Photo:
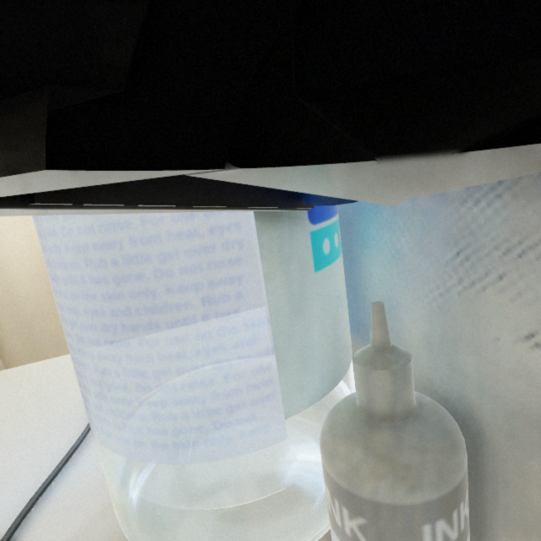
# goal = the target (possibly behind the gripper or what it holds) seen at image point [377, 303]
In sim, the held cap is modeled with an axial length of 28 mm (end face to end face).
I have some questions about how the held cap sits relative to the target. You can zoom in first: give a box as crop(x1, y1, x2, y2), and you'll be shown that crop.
crop(240, 150, 440, 350)
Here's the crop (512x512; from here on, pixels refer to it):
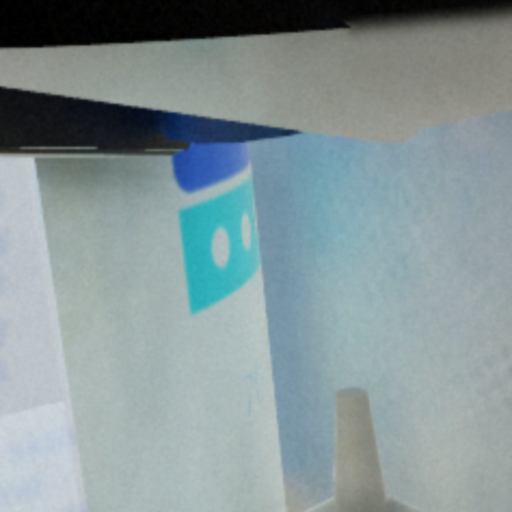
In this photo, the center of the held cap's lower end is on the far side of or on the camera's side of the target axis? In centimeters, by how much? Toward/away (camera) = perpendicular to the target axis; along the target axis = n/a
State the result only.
0.12 cm to the far side
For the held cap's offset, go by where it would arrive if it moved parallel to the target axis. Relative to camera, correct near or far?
Near
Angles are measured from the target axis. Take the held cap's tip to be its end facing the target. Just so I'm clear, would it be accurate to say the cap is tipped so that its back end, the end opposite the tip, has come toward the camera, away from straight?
Yes
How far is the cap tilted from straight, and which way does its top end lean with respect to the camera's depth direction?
10 degrees, top end toward the camera
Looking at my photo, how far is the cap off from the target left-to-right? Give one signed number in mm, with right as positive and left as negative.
-5.2 mm
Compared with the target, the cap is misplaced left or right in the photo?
Left
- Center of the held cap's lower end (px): (267, 110)
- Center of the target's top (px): (351, 392)
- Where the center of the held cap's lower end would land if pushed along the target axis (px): (294, 392)
